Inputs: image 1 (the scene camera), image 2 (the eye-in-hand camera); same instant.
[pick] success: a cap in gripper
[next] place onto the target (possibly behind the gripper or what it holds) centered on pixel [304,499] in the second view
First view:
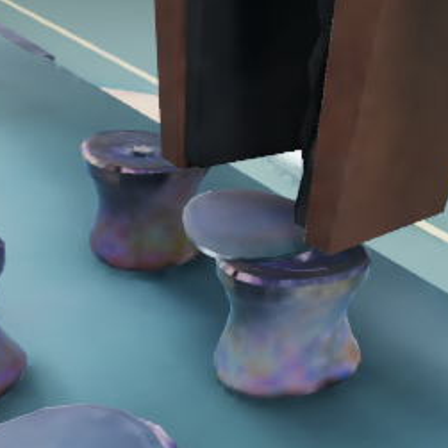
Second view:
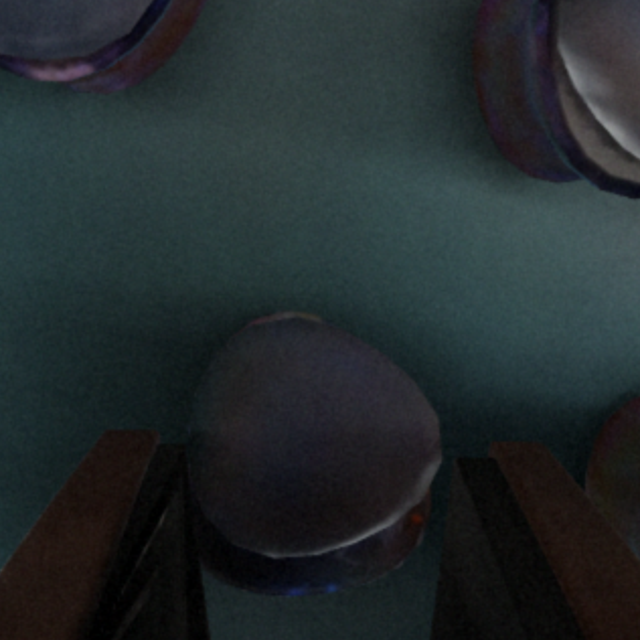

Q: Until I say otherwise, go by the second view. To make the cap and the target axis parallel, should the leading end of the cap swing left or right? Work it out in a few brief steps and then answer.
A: Leading end at (308, 441)
10 mm back along its center line: (310, 495)
If it were straight, that would be at (318, 497)
The difference has a component of 7.2 px left
At about 14.74 px/mm, that's 7.2 / 14.74 = 0.5 mm
Its back end leans asin(0.5 / 10) = 3° that way, so its leading end points right
Final answer: left
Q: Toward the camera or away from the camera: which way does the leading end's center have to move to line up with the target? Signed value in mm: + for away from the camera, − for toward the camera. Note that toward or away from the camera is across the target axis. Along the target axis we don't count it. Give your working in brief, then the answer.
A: The second view: leading end at (308, 441), target at (304, 499)
The first view: leading end at (254, 227), target at (292, 247)
Let g be the gap along the axis, d the offset away from the second view's camera, and s the offset to the right in the second view
s ≈ 1.0 mm
In the second view it looks -4.5 mm out along the axis: 0.45 g + 0.89 d - 0.01 s = -4.5
In the first view it looks 2.4 mm out along the axis: 0.89 g + 0.37 d + 0.26 s = 2.4
Solving: g = 5.7 mm, d = -7.9 mm
Final answer: 7.9
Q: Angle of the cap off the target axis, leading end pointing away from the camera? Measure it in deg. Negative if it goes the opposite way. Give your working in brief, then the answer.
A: If it were straight, the cap would be seen about 23° from end-on
It's seen about 21° from end-on
Its back end leans 23 - 21 = 2° toward the camera, so its leading end points away from the camera
Final answer: 2
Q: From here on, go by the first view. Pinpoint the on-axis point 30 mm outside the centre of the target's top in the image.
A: (305, 46)
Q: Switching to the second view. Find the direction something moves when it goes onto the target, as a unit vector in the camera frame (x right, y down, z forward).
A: [-0.08, -0.47, 0.88]
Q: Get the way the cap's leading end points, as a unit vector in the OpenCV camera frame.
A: [-0.03, -0.46, 0.89]
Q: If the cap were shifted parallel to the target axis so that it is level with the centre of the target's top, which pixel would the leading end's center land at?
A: (304, 417)
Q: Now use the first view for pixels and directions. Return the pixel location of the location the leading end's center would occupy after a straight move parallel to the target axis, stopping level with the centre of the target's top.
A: (253, 262)
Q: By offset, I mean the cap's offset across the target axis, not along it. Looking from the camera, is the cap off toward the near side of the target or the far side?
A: Near side
